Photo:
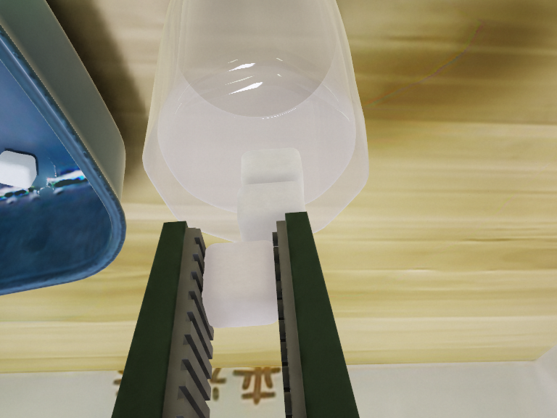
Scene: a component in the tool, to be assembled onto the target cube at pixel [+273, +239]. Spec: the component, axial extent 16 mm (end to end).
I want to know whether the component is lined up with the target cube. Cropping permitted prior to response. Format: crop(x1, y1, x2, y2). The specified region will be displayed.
crop(180, 188, 410, 418)
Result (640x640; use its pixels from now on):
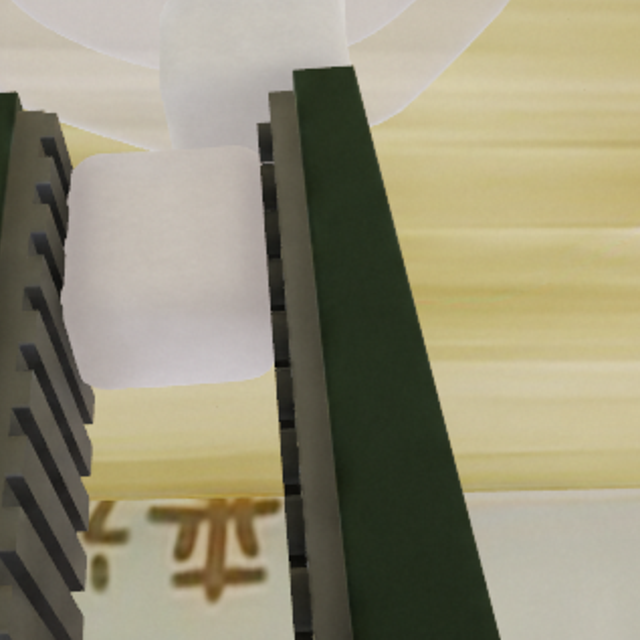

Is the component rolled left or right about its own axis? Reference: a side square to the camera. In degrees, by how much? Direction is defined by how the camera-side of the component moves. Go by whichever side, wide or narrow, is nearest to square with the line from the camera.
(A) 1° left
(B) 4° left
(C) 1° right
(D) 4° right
B

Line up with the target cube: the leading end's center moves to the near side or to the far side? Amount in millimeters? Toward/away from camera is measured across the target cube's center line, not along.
Near side, 1.6 mm

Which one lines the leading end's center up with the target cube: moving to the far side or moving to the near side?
Near side

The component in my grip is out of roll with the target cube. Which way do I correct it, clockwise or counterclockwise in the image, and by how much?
Counterclockwise, by 3°.

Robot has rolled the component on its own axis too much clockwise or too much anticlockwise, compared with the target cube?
clockwise

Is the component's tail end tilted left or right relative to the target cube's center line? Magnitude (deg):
Right, 1°

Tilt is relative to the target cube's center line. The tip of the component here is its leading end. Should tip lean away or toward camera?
away
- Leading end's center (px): (172, 181)
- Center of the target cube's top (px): (261, 144)
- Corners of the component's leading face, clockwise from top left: (69, 143), (263, 132), (264, 216), (89, 226)
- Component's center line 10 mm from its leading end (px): (173, 286)
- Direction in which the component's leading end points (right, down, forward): [-0.07, -0.75, 0.66]
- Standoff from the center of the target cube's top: 2.5 mm
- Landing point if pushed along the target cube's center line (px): (172, 158)
